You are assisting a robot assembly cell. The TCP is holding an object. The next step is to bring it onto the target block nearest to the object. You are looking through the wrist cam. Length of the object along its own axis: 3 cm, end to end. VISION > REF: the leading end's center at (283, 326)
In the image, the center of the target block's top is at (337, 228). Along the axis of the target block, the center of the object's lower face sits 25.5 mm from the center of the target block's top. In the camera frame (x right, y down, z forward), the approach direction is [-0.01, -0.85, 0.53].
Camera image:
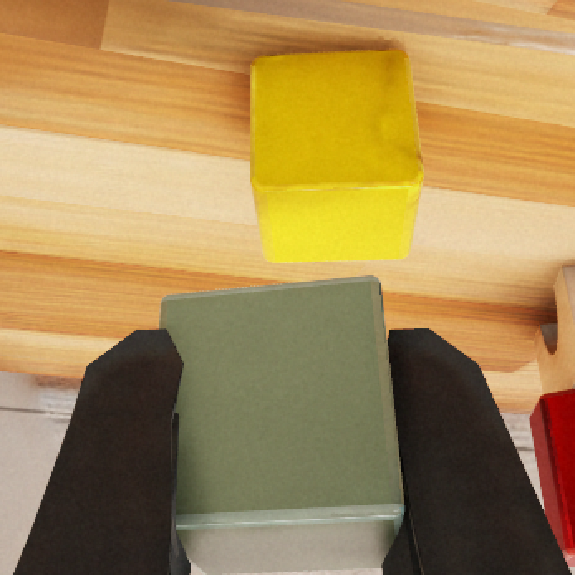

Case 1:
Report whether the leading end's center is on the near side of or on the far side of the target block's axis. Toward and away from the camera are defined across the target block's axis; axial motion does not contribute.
near side
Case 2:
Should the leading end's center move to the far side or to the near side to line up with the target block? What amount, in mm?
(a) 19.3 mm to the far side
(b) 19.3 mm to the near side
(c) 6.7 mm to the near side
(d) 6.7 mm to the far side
a
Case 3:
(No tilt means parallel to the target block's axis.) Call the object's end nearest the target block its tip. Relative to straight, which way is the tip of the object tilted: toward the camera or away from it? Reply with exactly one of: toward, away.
away
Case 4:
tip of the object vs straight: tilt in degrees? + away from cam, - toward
+4°
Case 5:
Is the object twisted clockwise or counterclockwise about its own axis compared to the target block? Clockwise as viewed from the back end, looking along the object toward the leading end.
counterclockwise
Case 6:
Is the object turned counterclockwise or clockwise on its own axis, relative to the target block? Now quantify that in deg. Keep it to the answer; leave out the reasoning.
5 degrees counterclockwise
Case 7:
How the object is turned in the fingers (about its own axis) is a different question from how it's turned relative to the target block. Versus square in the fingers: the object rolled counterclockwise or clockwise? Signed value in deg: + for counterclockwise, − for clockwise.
9
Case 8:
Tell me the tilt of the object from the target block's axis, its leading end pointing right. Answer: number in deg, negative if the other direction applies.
0
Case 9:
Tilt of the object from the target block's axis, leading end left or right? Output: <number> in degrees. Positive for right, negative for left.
0
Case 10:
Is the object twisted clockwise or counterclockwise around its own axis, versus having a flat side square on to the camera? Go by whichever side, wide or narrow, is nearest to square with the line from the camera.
counterclockwise
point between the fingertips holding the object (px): (280, 374)
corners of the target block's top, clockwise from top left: (252, 191), (423, 184), (409, 261), (264, 266)
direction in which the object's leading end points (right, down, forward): [-0.01, -0.81, 0.59]
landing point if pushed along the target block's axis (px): (280, 176)
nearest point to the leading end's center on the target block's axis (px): (345, 367)
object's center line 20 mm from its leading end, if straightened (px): (285, 469)
